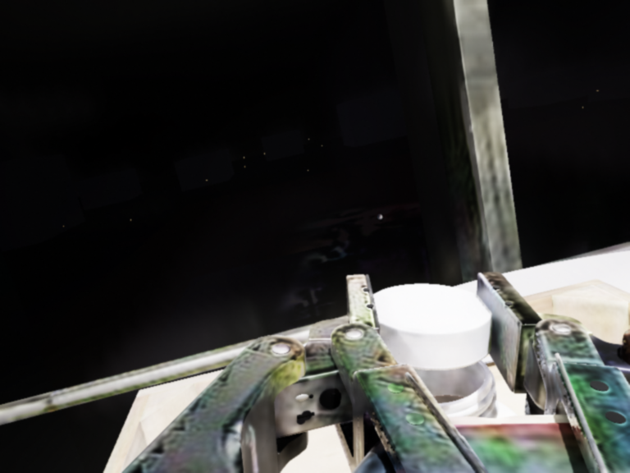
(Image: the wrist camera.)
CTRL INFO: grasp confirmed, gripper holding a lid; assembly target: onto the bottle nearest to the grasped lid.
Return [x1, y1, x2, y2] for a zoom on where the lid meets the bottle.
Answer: [330, 260, 540, 470]
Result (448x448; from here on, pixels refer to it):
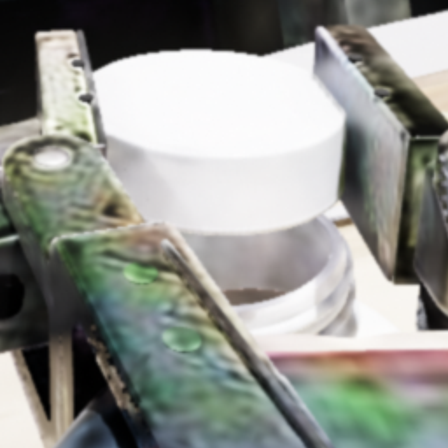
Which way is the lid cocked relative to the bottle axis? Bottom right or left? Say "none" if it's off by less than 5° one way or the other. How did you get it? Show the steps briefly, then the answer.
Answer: Bottom at [206, 167]
10 mm back along its center line: [207, 106]
If it were straight, that would be at [196, 107]
The difference has a component of 10.8 px right
At about 6.82 px/mm, that's 10.8 / 6.82 = 1.6 mm
Its top leans asin(1.6 / 10) = 9° that way, so its bottom points left
Answer: left
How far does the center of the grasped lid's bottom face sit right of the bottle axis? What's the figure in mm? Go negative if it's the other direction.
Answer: -1.3
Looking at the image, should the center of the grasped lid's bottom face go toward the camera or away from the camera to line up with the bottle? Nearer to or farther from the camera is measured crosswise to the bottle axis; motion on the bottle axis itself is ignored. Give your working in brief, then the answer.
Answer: Bottom at [206, 167], bottle at [227, 246]
Gap along the axis ≈ 15.4 mm
Pushed straight on, it lands at [221, 257]
Its miss has a component of 11.2 px toward the camera
Scale that way ≈ 3.5 px/mm
Offset = 11.2 / 3.5 = 3.2 mm
Answer: away
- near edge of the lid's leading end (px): [217, 236]
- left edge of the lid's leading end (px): [74, 164]
